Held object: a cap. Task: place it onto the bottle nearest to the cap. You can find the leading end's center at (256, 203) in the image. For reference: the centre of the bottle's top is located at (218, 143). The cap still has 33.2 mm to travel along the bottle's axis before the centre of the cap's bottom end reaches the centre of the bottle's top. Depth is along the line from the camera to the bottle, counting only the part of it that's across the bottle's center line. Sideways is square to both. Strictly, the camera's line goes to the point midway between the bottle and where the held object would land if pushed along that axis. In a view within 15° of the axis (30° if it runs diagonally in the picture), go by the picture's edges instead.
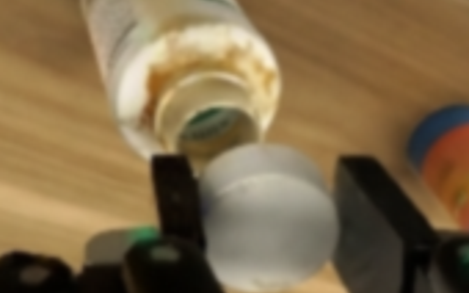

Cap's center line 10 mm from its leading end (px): (266, 233)
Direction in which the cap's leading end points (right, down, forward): [0.01, -0.49, 0.87]
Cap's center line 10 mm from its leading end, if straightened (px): (271, 235)
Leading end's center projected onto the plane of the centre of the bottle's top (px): (215, 116)

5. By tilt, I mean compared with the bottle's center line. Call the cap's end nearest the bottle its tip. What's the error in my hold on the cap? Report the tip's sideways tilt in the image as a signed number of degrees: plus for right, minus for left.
4°

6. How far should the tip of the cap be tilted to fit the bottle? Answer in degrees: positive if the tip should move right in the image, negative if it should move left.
-4°

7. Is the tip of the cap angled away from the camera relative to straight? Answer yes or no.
yes

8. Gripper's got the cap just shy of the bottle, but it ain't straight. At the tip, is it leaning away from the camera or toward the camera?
Away

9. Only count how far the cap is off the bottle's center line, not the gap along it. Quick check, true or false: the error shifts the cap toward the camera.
True

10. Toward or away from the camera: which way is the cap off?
Toward the camera
